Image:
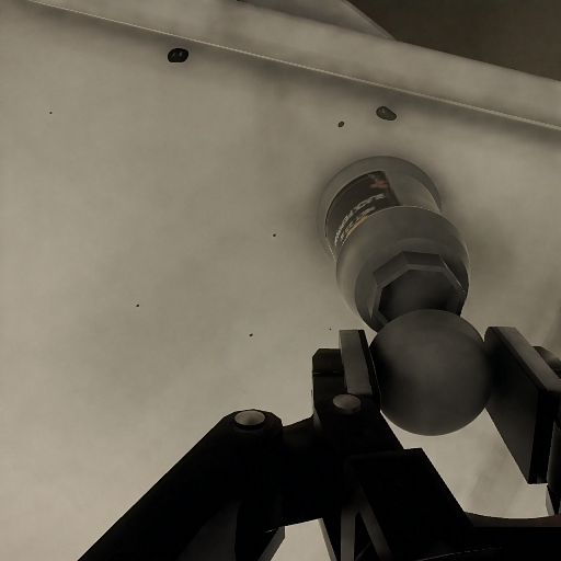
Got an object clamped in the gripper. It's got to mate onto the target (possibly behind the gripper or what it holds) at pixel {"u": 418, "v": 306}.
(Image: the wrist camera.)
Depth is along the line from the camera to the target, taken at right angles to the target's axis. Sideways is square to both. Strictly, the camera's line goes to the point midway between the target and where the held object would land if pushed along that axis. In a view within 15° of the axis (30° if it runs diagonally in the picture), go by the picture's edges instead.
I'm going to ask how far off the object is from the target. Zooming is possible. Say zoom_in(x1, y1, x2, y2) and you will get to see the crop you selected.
zoom_in(310, 230, 560, 480)
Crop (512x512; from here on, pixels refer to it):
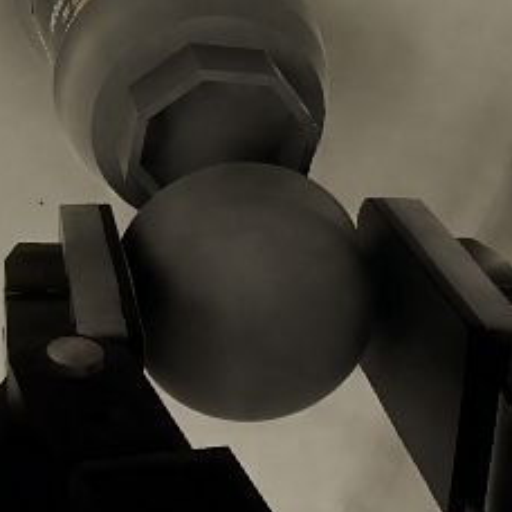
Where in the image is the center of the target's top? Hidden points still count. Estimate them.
[221, 155]
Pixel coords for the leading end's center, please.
[237, 279]
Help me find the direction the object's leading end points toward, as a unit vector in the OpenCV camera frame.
[0.02, -0.32, 0.95]
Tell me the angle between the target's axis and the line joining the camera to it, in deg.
31
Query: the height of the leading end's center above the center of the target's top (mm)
11
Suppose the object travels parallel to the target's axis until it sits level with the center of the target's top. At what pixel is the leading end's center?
[219, 235]
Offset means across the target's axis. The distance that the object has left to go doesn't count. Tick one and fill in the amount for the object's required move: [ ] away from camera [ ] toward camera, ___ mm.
Toward camera, 11 mm
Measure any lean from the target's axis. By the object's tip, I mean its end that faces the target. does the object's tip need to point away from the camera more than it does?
no
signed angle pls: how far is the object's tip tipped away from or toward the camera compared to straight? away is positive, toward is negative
+7°
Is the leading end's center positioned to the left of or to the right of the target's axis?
Left
